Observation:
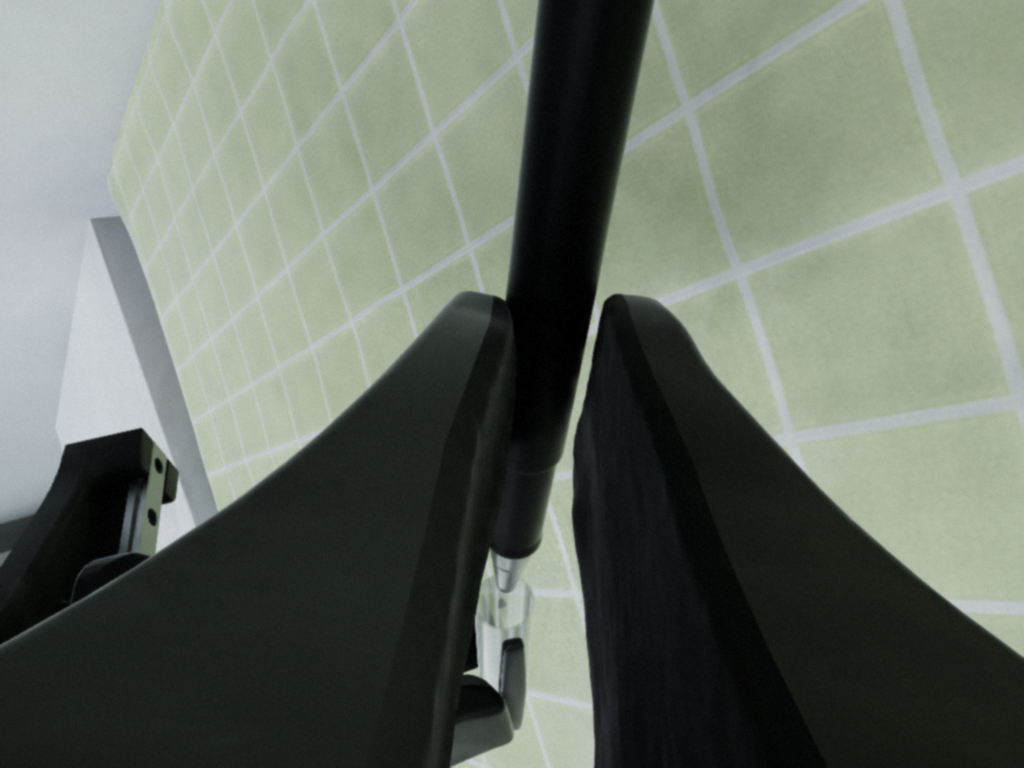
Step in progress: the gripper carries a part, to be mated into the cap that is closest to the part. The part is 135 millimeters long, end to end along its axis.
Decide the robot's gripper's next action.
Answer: Swing the part's tail end 4° left, pivoting on its leading end. Shift the part 2.1 mm closer to the camera. Then push it straight in.
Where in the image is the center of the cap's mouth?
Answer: (504, 600)
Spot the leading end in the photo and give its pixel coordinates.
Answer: (505, 584)
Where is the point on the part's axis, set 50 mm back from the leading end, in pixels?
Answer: (538, 373)
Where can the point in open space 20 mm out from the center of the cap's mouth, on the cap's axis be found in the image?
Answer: (504, 538)
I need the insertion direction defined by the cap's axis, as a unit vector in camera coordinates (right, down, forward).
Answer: [-0.01, 0.66, 0.75]
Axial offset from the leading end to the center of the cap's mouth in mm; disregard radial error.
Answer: 1.5 mm
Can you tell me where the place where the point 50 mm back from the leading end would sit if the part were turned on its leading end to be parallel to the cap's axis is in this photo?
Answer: (508, 381)
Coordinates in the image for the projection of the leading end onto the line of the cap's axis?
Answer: (504, 596)
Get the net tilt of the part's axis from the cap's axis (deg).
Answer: 4°
